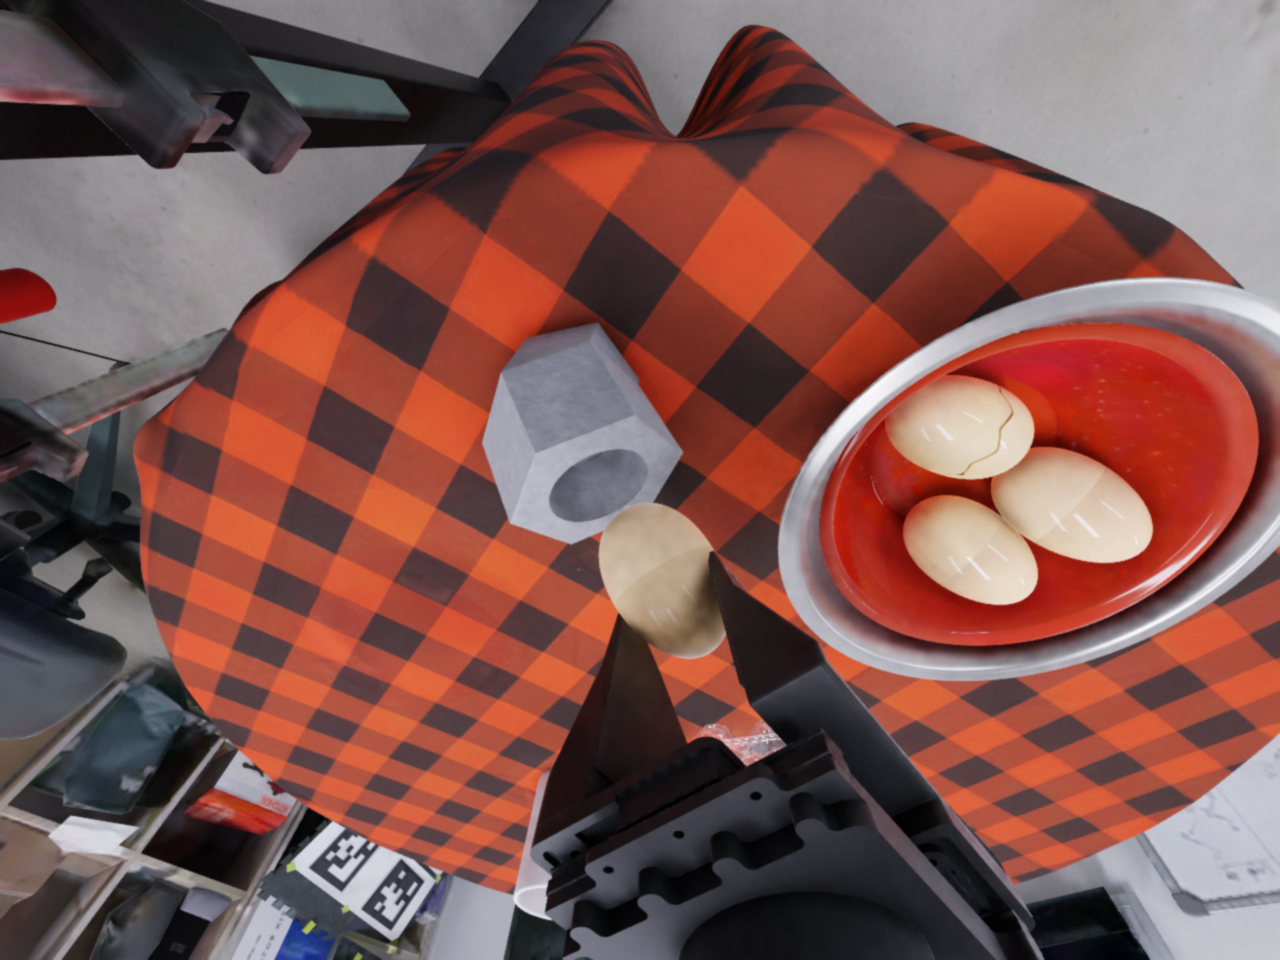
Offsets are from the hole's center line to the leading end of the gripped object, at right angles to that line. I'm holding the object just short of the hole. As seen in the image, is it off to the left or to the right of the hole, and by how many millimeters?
To the right, 4 mm
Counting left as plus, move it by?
4 mm
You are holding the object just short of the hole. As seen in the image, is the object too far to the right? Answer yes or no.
Yes
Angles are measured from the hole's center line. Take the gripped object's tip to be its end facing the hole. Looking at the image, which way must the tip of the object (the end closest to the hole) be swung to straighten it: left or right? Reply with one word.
right
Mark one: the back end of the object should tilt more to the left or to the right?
left
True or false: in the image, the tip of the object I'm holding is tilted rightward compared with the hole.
False
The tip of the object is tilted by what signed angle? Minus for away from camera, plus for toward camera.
+13.5°
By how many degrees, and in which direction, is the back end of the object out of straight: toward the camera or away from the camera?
13.5°, away from the camera
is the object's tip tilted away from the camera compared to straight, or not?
no
